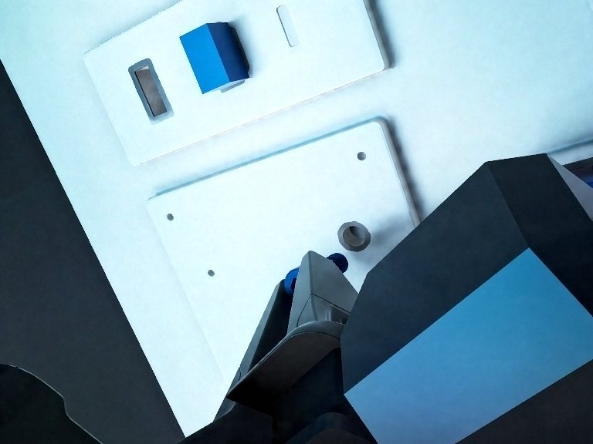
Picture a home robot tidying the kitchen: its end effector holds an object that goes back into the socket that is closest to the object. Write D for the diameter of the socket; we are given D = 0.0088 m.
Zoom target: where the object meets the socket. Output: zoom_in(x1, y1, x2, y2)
zoom_in(300, 210, 400, 310)
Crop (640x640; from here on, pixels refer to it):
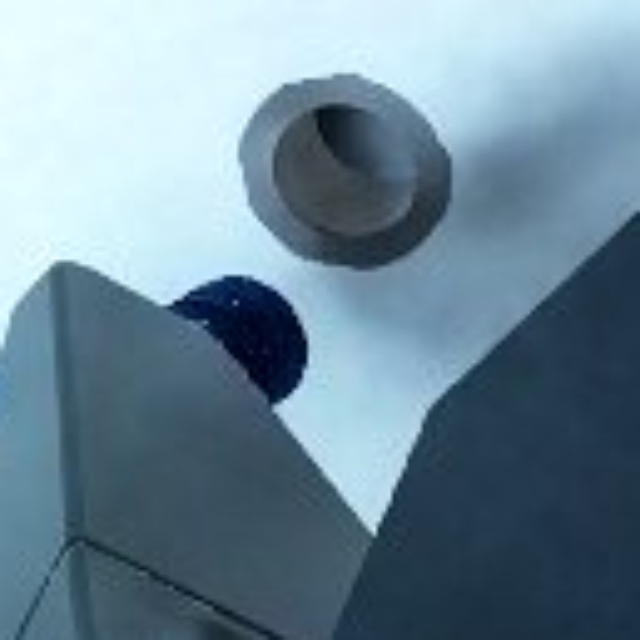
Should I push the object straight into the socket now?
Not yet. Swing the object's rear end 12 deg to the right and 6 deg toward the bottom of the picture, pivoting on its leading end. Move the object 3 mm to the right and 7 mm toward the top of the picture. Then guide it straight in.
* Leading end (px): (245, 341)
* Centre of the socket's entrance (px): (343, 172)
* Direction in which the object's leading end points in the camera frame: [0.52, -0.21, 0.83]
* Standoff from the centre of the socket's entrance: 11 mm
